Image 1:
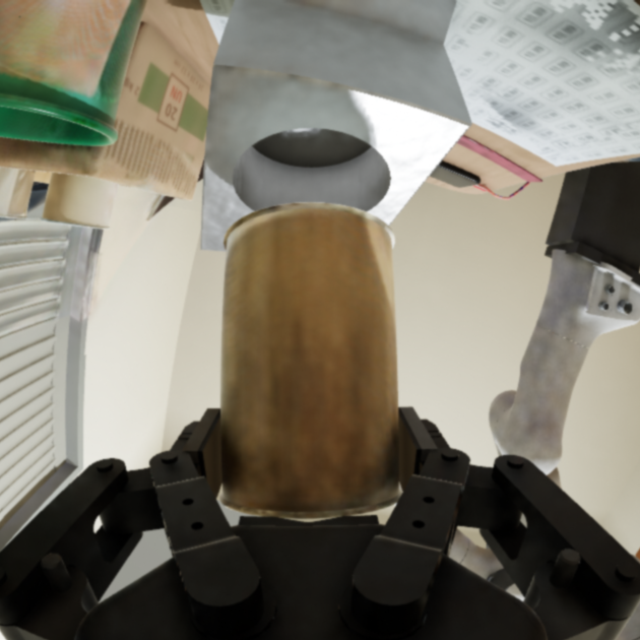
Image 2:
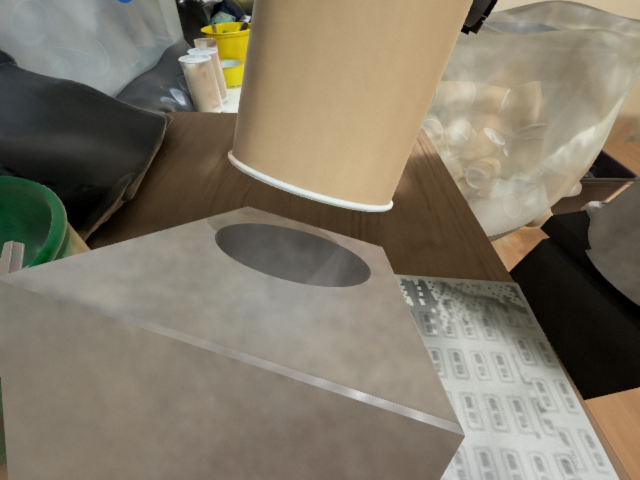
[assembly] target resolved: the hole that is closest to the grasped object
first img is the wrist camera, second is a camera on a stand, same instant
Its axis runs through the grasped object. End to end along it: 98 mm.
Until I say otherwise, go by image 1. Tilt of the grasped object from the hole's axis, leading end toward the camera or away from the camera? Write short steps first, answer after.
Leading end at (309, 241)
50 mm back along its center line: (311, 368)
If it were straight, that would be at (309, 364)
The difference has a component of 4.6 px away from the camera
At about 0.7 px/mm, that's 4.6 / 0.7 = 6.6 mm
Its rear end leans asin(6.6 / 50) = 8° that way, so its leading end points toward the camera
=> Toward
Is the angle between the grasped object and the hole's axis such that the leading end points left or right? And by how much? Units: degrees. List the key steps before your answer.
Leading end at (309, 241)
50 mm back along its center line: (311, 368)
If it were straight, that would be at (309, 364)
The difference has a component of 1.9 px right
At about 2.79 px/mm, that's 1.9 / 2.79 = 0.7 mm
Its rear end leans asin(0.7 / 50) = 1° that way, so its leading end points left
=> Left, 1°
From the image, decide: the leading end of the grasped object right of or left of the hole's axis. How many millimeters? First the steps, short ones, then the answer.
Leading end at (309, 241), hole at (311, 183)
Gap along the axis ≈ 30.3 mm
Pushed straight in, it lands at (309, 183)
Its miss has a component of 2.0 px left
Scale that way ≈ 2.36 px/mm
Offset = 2.0 / 2.36 = 0.8 mm
=> Left, 0.8 mm
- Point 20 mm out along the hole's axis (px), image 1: (311, 220)
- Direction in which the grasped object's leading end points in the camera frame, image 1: [-0.02, -1.00, 0.06]
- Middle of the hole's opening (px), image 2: (296, 248)
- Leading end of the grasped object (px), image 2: (313, 180)
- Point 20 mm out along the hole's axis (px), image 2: (308, 205)
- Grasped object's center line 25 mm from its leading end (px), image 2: (332, 114)
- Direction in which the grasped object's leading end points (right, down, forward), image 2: [-0.30, 0.88, 0.38]
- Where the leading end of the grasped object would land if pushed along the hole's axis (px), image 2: (294, 248)
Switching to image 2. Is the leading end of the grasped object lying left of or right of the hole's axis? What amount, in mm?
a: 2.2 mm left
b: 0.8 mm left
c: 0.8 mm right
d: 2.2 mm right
b
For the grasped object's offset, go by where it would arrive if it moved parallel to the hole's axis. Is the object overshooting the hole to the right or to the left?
left
